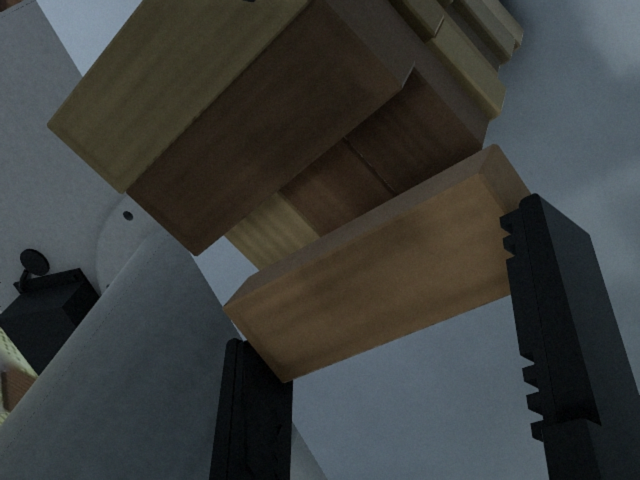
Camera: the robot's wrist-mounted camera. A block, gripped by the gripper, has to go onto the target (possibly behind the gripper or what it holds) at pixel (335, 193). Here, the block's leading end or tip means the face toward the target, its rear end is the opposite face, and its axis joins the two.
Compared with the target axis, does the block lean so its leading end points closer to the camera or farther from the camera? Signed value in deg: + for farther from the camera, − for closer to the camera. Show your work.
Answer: Leading end at [387, 260]
10 mm back along its center line: [370, 287]
If it were straight, that would be at [375, 290]
The difference has a component of 0.6 px closer to the camera
At about 3.94 px/mm, that's 0.6 / 3.94 = 0.2 mm
Its rear end leans asin(0.2 / 10) = 1° that way, so its leading end points farther from the camera
Final answer: 1
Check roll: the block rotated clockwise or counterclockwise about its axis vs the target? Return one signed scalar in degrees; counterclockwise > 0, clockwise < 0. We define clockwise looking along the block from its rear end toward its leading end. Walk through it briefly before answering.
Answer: Across its leading end, its midline runs from [355, 217] to [418, 301]
Matched to the target, that would run from [352, 219] to [421, 299]
So it's rolled about 5° clockwise
Final answer: -5
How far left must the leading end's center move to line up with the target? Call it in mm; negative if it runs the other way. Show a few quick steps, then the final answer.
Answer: Leading end at [387, 260], target at [335, 193]
Gap along the axis ≈ 16.2 mm
Pushed straight on, it lands at [403, 217]
Its miss has a component of 72.2 px right
Scale that way ≈ 4.53 px/mm
Offset = 72.2 / 4.53 = 15.9 mm
Final answer: 15.9
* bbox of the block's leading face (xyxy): [248, 140, 564, 348]
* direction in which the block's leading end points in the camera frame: [0.39, -0.50, 0.77]
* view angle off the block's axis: 38 degrees
